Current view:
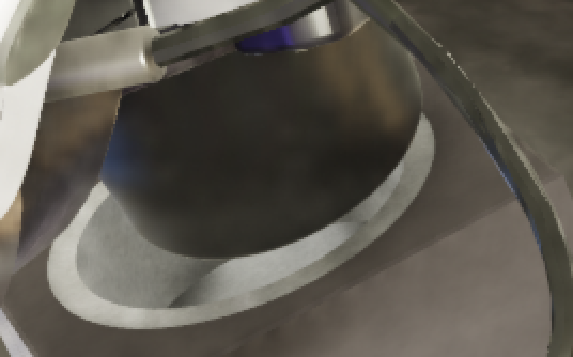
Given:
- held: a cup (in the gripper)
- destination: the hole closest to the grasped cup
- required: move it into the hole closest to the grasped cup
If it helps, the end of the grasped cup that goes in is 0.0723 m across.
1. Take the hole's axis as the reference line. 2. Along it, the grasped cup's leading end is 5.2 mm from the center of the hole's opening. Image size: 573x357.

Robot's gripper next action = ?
Swing the cup's rear end 4 degrees right and 8 degrees away from the camera, pivoting on its leading end. Move the cup 11.3 mm left and 5.1 mm toward the camera. Then push it straight in.
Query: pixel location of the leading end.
(275, 151)
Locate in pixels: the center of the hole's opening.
(239, 202)
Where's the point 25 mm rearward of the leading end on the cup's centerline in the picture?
(230, 65)
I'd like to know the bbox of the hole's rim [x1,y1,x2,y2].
[75, 103, 404, 309]
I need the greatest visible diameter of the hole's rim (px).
351 px
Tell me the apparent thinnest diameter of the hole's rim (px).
165 px
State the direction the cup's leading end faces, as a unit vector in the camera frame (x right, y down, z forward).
[0.33, 0.71, 0.62]
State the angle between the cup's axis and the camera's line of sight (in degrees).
54 degrees
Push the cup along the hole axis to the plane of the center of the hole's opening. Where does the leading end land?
(284, 171)
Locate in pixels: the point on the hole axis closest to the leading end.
(231, 182)
